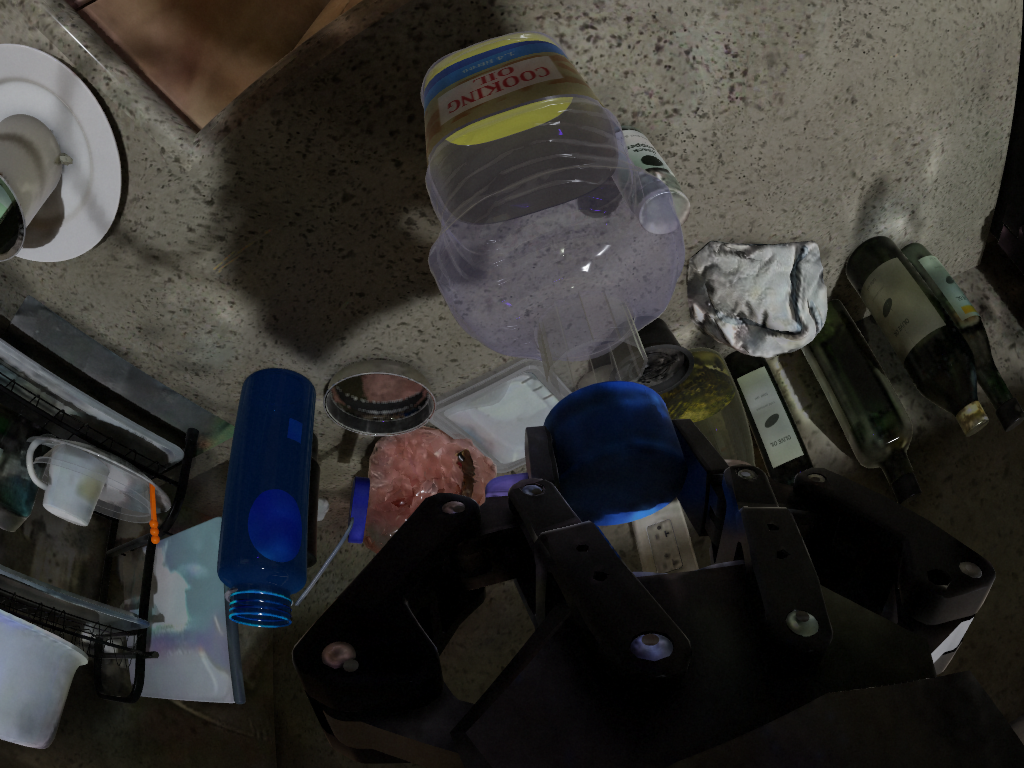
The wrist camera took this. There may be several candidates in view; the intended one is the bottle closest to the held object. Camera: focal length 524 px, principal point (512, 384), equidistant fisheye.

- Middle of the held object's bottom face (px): (604, 423)
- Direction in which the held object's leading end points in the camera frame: [-0.07, -0.71, 0.70]
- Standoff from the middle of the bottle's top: 2.05 cm
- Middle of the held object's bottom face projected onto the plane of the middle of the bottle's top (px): (591, 374)
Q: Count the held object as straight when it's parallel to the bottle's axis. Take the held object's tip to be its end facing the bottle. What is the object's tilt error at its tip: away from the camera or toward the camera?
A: The tip is off by 9° away from the camera.
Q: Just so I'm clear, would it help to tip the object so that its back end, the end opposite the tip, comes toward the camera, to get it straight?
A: No
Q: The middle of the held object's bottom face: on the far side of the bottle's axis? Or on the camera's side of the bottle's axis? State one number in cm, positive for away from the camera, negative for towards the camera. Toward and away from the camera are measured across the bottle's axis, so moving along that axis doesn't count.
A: 0.03
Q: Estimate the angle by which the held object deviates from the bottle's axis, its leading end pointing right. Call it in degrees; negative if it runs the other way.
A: 1
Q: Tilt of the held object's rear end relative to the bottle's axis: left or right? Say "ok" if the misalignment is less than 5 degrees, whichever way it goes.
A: ok
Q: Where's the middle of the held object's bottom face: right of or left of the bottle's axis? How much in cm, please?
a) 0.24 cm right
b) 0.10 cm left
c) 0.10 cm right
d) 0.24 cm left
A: d
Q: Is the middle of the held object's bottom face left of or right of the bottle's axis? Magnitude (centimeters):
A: Left, 0.24 cm
